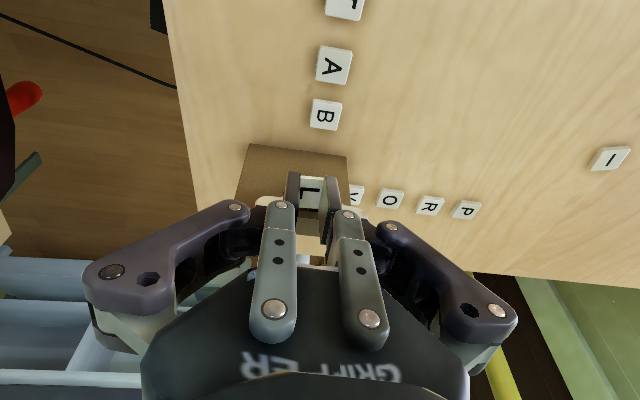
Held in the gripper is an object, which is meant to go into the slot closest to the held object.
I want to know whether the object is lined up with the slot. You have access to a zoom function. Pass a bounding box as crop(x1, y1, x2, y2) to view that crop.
crop(260, 140, 360, 240)
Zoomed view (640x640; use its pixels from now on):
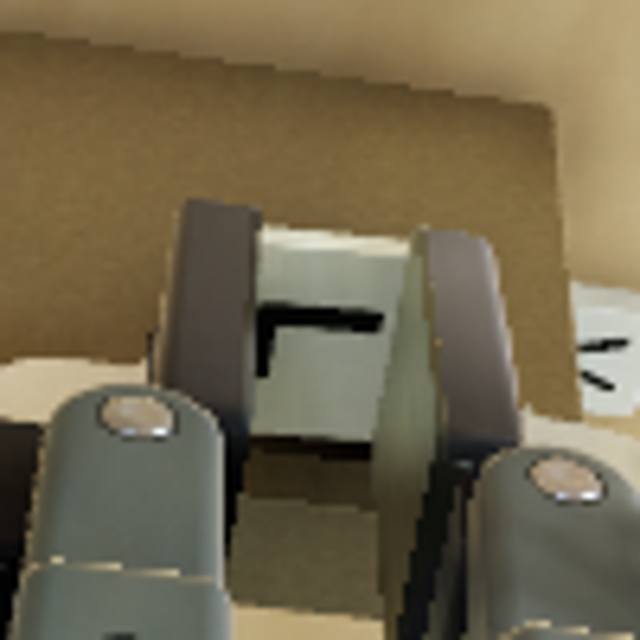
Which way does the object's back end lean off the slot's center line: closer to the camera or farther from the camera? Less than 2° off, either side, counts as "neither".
farther
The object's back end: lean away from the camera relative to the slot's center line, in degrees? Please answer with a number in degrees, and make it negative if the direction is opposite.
+20
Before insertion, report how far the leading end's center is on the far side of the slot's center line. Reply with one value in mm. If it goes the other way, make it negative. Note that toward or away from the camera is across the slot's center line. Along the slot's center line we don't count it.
-3.7
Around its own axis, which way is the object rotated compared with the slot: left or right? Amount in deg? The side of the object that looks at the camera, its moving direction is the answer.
7° right
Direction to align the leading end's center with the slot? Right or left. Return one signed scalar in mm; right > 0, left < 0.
+4.5
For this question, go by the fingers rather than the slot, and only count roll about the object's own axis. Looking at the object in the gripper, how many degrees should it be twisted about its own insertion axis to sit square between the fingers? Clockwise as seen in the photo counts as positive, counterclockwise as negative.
8°
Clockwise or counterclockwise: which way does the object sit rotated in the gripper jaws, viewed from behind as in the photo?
Counterclockwise
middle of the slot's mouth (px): (345, 423)
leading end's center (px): (294, 428)
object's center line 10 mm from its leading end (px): (312, 329)
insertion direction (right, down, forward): [-0.17, 0.69, 0.71]
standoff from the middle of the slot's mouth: 1.9 mm
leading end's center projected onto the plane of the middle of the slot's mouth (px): (292, 442)
